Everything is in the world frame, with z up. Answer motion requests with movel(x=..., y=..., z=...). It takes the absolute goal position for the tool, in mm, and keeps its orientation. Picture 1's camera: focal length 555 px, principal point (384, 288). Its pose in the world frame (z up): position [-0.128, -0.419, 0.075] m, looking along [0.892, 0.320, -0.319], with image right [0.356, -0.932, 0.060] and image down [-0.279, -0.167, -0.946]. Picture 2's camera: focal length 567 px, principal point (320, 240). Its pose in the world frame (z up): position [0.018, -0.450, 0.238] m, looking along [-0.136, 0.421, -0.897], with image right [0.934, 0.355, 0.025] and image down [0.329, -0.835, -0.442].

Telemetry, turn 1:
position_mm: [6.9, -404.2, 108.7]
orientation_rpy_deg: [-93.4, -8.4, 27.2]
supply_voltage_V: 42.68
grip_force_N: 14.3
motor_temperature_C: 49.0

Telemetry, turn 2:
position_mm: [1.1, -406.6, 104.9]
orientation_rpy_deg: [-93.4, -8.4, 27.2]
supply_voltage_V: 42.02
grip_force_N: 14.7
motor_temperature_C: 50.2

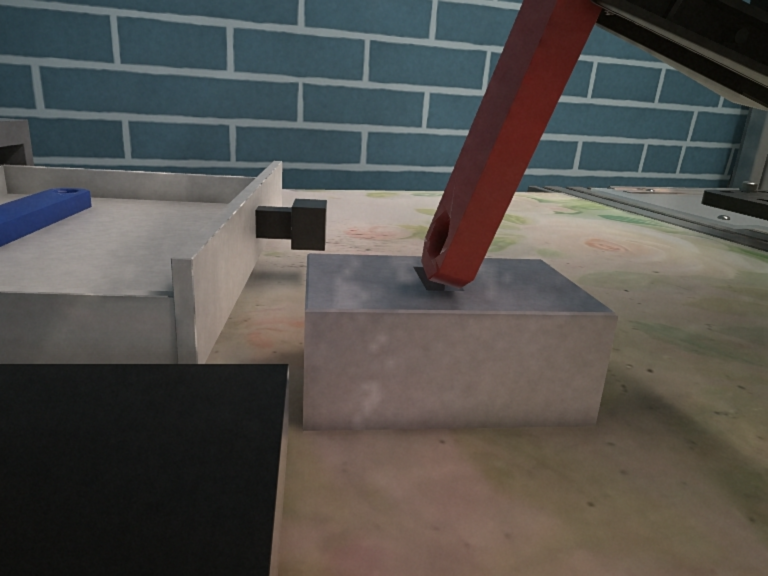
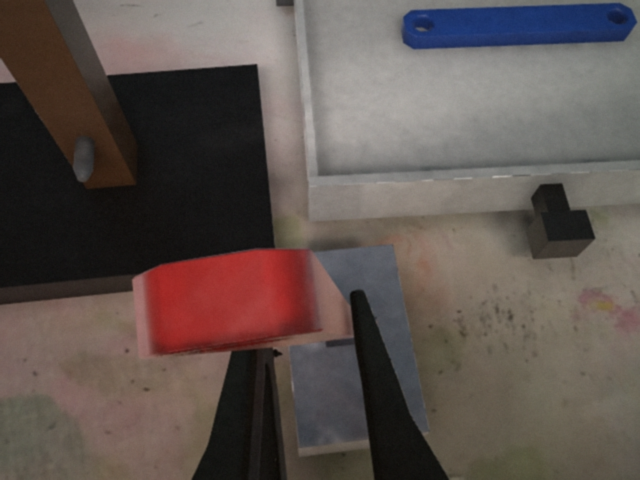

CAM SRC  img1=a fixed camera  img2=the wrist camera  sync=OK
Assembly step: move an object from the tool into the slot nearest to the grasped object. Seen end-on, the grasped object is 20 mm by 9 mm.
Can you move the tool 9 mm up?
movel(x=1.1, y=-406.6, z=113.9)

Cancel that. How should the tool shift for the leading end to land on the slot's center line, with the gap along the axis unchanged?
movel(x=9.2, y=-403.9, z=104.9)

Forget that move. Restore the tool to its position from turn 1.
movel(x=6.9, y=-404.2, z=108.7)
